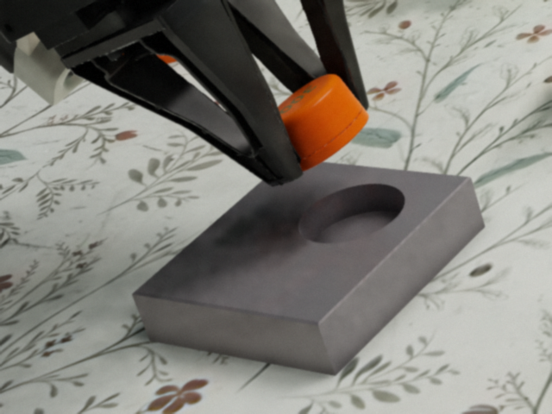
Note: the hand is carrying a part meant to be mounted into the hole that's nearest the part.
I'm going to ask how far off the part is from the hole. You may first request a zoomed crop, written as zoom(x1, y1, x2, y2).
zoom(220, 30, 460, 270)
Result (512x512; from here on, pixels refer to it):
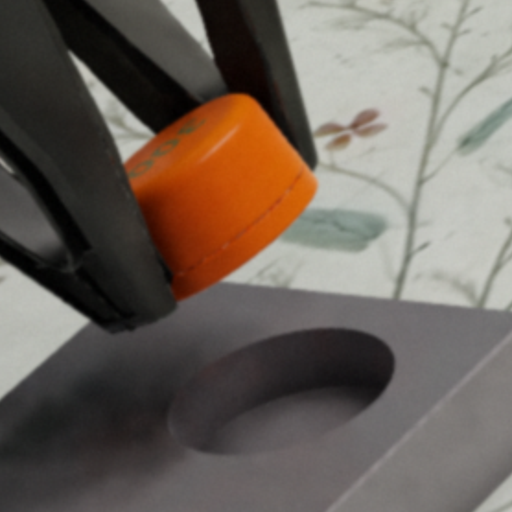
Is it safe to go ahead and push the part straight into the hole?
No. Tilt the part's rear end 19° to the right and 12° nearer to the camera, pivoting on its leading end. Then push it straight in.
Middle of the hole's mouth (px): [280, 390]
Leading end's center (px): [237, 241]
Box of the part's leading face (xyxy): [155, 178, 319, 304]
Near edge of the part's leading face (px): [239, 268]
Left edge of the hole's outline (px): [168, 426]
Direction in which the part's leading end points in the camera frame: [0.59, 0.77, 0.24]
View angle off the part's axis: 77°
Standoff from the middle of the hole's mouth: 27 mm
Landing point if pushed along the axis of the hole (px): [286, 395]
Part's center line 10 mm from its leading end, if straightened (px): [218, 183]
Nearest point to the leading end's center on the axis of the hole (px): [231, 236]
